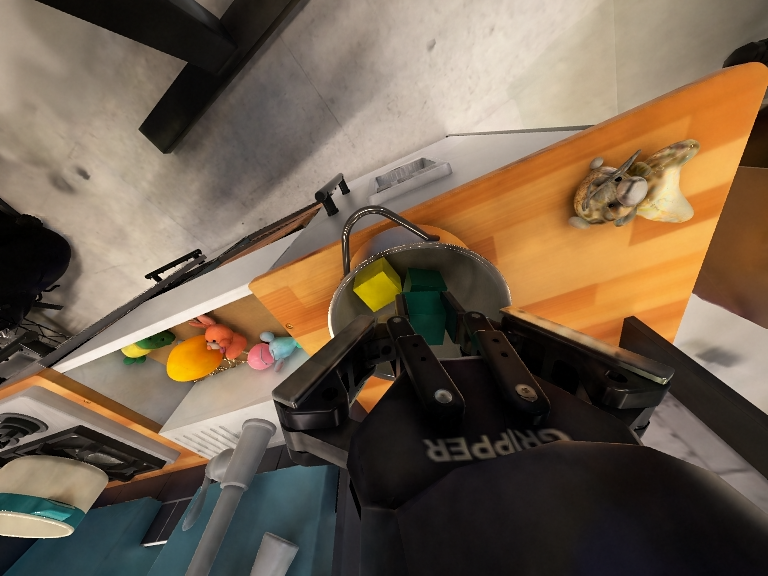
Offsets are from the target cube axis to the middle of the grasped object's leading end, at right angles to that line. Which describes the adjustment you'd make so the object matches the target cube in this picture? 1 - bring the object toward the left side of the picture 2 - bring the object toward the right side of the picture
2

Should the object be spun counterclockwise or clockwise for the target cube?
Clockwise

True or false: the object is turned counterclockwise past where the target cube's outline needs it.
True

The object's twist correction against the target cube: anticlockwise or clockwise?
The twist correction is clockwise.
